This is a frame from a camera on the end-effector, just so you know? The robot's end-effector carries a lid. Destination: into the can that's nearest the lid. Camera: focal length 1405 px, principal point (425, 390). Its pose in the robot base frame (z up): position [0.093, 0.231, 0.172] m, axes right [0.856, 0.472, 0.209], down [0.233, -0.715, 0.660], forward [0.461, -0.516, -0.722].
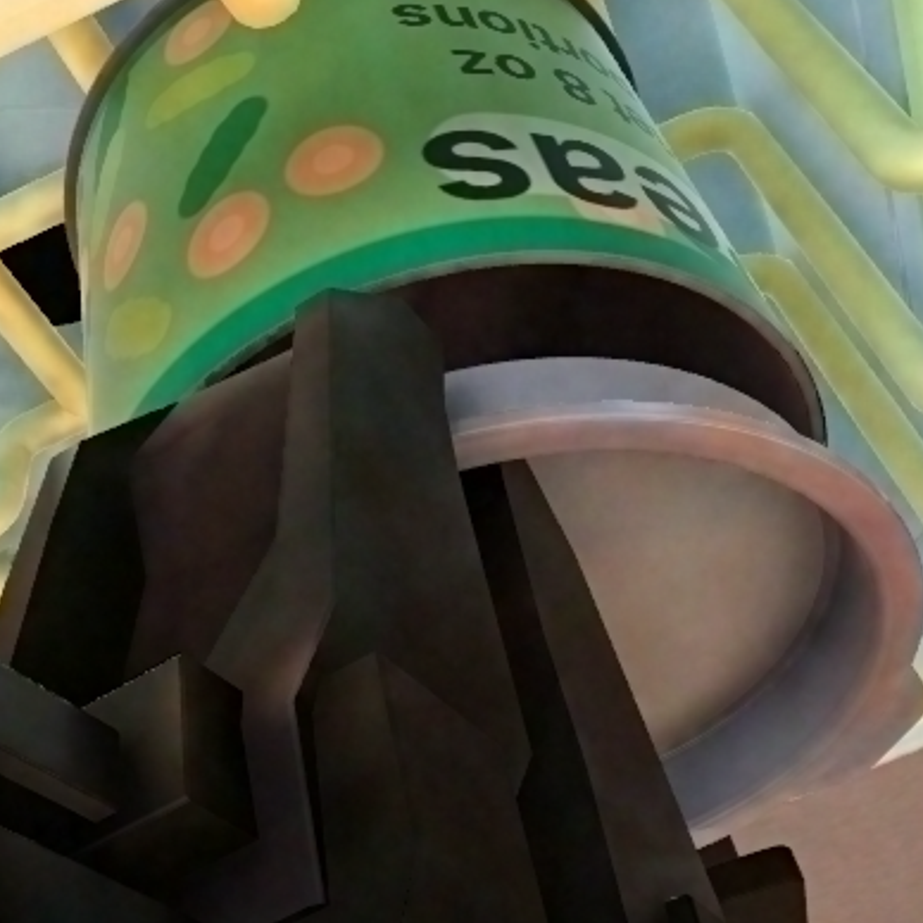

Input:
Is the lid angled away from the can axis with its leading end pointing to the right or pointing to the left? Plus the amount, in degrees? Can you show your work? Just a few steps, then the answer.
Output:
Leading end at (506, 609)
10 mm back along its center line: (529, 706)
If it were straight, that would be at (537, 704)
The difference has a component of 7.9 px to the left
At about 12.31 px/mm, that's 7.9 / 12.31 = 0.6 mm
Its back end leans asin(0.6 / 10) = 3° that way, so its leading end points to the right
Answer: 3° right

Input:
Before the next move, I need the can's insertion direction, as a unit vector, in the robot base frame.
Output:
[0.00, 0.00, -1.00]

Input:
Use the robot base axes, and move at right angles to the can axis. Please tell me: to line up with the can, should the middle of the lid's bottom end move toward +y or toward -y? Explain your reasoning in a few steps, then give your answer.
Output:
Move to the right ≈ -1.1 mm, along [0.74, 0.67, 0.00]
Move further from the camera ≈ -4.2 mm, along [0.67, -0.74, 0.00]
y: -1.1 × 0.67 + -4.2 × -0.74 = 2.4 mm
Answer: +y

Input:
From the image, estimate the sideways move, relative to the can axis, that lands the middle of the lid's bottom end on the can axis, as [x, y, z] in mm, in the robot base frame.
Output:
[-3.6, 2.3, 0.0]

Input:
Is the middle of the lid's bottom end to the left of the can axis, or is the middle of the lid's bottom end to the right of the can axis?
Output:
Right

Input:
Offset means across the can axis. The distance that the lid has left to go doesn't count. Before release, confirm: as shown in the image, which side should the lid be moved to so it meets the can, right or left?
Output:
Left

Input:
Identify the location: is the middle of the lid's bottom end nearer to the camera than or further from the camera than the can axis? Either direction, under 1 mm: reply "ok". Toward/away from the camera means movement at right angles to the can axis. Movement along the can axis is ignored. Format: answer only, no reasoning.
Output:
Further

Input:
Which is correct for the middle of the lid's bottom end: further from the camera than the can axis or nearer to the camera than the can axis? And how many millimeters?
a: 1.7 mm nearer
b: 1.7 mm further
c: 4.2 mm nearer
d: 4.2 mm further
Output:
d

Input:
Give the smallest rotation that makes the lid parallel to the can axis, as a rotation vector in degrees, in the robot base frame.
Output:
[-2, 3, 0]

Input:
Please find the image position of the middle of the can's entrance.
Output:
(474, 551)

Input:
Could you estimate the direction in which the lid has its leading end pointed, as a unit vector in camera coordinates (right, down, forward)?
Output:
[-0.15, -0.68, 0.72]

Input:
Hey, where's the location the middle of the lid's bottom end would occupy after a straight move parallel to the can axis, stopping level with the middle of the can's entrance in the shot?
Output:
(495, 575)
